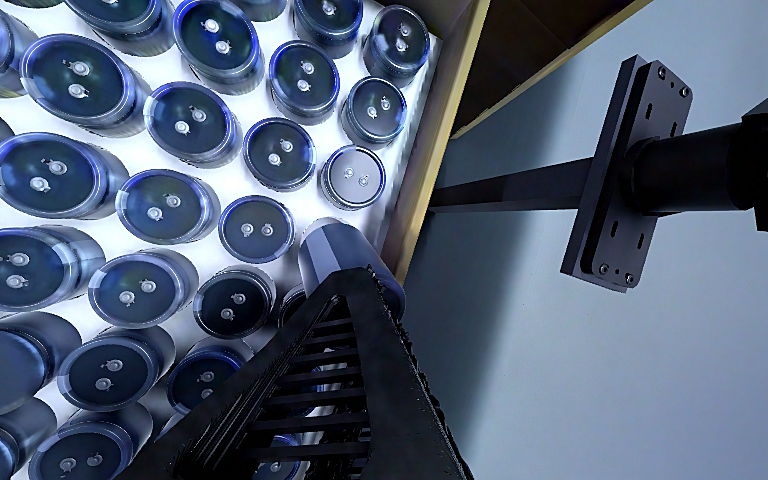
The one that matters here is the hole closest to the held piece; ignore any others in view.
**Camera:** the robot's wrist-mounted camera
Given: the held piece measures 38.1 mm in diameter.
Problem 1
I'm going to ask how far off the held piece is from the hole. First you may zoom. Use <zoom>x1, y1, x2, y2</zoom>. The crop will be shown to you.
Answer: <zoom>230, 190, 360, 320</zoom>
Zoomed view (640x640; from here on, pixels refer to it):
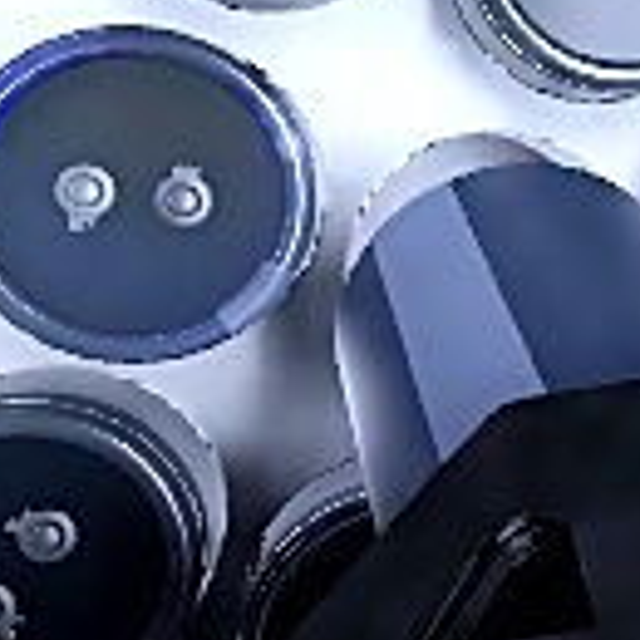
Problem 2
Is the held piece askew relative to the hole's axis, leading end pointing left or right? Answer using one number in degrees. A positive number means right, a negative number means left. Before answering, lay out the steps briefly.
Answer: Leading end at (512, 314)
10 mm back along its center line: (535, 362)
If it were straight, that would be at (524, 327)
The difference has a component of 11.4 px right
At about 9.67 px/mm, that's 11.4 / 9.67 = 1.2 mm
Its rear end leans asin(1.2 / 10) = 7° that way, so its leading end points left
Final answer: -7
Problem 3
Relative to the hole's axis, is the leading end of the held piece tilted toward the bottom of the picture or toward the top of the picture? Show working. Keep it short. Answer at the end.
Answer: Leading end at (512, 314)
10 mm back along its center line: (535, 362)
If it were straight, that would be at (524, 327)
The difference has a component of 36.7 px toward the bottom of the picture
At about 9.48 px/mm, that's 36.7 / 9.48 = 3.9 mm
Its rear end leans asin(3.9 / 10) = 23° that way, so its leading end points toward the top of the picture
Final answer: up
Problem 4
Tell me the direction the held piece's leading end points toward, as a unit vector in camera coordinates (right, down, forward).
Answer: [-0.39, -0.46, 0.80]
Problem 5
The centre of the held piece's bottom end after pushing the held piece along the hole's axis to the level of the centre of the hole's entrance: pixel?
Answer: (483, 281)
